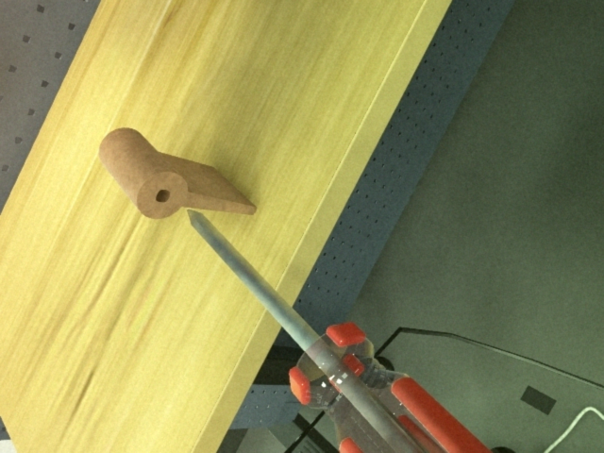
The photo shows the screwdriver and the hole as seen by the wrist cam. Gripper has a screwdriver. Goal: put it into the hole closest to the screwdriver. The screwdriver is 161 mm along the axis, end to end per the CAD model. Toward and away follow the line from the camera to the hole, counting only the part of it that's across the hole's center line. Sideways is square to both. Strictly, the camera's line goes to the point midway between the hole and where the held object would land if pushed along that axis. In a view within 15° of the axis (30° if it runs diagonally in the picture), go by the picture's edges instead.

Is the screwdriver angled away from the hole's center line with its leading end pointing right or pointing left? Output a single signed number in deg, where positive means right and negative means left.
0
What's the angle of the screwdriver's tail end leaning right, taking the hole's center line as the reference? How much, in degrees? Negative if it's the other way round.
0
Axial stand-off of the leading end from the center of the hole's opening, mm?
19 mm
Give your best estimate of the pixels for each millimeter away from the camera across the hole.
2.1
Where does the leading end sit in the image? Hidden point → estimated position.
[188, 210]
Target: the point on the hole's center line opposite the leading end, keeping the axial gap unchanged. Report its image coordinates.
[184, 220]
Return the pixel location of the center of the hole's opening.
[163, 196]
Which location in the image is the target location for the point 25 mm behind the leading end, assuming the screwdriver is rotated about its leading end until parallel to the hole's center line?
[221, 247]
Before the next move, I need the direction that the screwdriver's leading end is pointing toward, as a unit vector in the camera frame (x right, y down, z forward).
[-0.59, -0.51, 0.63]
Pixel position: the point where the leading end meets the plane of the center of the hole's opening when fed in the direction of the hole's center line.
[166, 186]
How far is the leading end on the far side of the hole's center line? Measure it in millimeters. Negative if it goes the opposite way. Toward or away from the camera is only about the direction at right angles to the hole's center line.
-2
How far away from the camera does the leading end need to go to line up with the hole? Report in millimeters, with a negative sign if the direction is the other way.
+2
